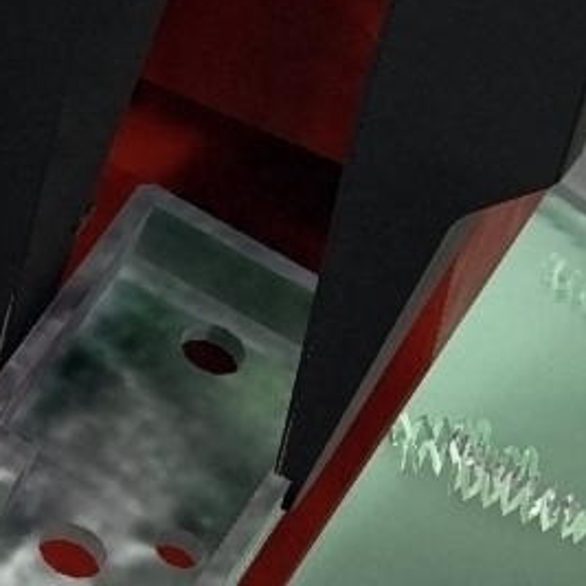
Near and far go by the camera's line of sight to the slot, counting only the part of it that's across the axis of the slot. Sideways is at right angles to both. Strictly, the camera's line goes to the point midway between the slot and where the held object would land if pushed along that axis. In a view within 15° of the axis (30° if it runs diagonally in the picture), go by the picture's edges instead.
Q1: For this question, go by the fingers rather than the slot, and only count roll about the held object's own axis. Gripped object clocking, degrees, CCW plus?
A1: -8°
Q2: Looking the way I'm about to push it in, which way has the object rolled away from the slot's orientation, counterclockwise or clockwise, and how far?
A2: Clockwise, 9°.
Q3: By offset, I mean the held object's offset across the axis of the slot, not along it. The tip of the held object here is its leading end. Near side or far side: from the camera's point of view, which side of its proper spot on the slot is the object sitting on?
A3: Far side
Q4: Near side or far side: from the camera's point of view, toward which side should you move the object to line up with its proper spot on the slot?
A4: Near side
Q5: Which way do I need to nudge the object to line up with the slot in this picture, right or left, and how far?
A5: Left, 8 mm
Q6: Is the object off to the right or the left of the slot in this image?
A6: The right
